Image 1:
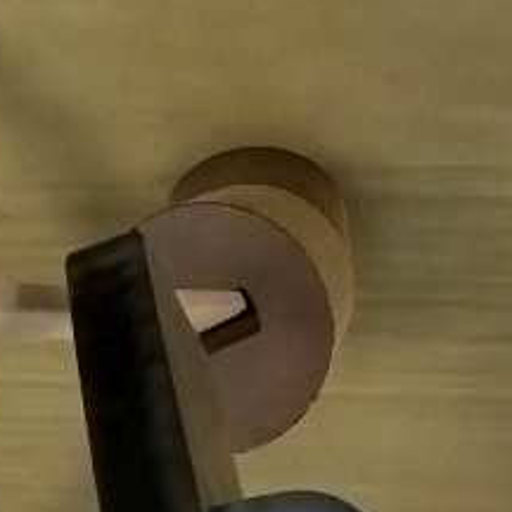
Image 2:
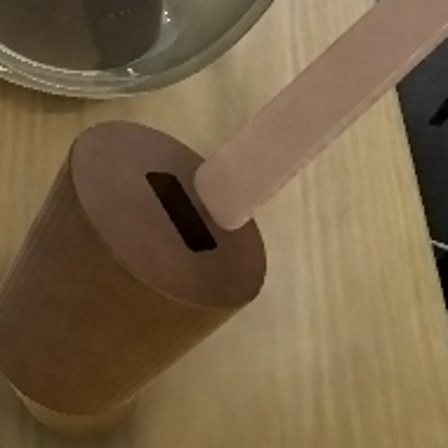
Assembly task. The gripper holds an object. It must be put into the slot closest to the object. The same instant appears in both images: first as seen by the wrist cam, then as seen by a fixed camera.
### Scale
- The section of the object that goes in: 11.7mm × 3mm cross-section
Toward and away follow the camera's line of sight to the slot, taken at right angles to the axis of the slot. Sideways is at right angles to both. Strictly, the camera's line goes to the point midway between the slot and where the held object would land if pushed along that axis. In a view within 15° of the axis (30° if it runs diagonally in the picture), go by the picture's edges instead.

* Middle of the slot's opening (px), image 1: (208, 328)
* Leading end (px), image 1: (212, 315)
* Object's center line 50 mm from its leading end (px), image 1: (113, 314)
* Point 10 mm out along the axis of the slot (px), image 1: (195, 339)
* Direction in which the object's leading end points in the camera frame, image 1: [0.24, 0.25, 0.94]
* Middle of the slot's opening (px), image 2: (182, 211)
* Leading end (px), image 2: (208, 207)
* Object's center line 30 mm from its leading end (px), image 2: (362, 65)
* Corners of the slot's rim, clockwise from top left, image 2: (142, 171), (173, 172), (219, 248), (191, 252)
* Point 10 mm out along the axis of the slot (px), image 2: (216, 169)
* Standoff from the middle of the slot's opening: 3.8 mm
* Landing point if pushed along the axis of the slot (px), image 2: (196, 222)
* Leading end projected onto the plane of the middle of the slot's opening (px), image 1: (217, 311)
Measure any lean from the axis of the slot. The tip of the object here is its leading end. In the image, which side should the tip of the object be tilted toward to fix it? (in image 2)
Right
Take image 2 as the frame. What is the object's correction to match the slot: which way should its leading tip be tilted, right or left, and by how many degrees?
Right, 5 degrees
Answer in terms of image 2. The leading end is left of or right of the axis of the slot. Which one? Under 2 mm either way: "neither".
Right
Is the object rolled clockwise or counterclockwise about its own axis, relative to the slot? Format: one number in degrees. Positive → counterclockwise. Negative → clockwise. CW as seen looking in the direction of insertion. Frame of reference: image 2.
2
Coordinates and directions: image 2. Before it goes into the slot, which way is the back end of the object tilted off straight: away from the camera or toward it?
The back end is tilted 8° away from the camera.
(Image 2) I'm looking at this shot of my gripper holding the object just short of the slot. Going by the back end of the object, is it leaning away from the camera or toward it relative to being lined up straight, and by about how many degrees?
Away from the camera, 8°
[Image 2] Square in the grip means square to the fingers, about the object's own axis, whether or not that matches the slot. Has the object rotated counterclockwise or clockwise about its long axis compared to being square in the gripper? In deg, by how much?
Counterclockwise, 5°
